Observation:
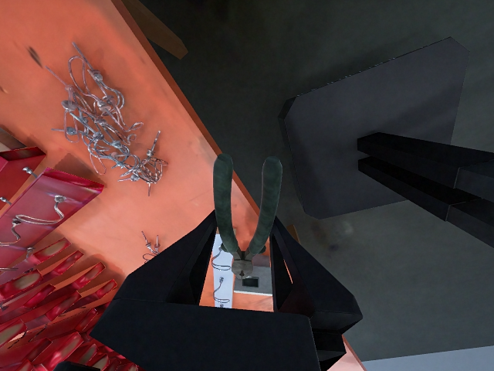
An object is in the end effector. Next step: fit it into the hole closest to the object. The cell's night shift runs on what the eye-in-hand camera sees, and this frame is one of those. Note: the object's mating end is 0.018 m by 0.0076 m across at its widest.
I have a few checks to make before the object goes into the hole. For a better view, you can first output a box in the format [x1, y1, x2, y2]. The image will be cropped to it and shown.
[200, 230, 300, 330]
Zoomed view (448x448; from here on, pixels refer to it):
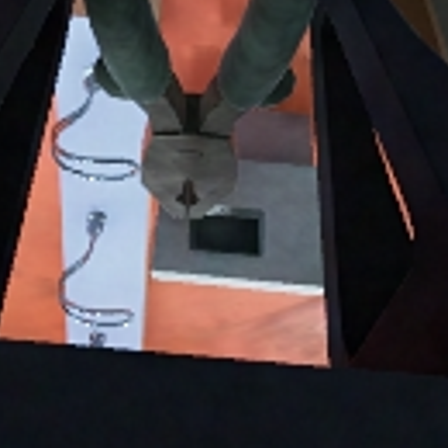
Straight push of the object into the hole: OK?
Not yet. Swing the object's tail end 11° down in the image, pivoting on its leading end. Move the object 12 mm right and 3 mm down in the image. Then guide it straight in.
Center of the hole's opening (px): (226, 229)
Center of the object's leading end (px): (186, 209)
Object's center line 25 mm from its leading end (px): (189, 170)
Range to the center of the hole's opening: 24.1 cm
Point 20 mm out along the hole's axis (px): (231, 217)
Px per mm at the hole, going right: 3.3
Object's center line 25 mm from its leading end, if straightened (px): (188, 191)
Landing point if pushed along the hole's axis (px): (186, 218)
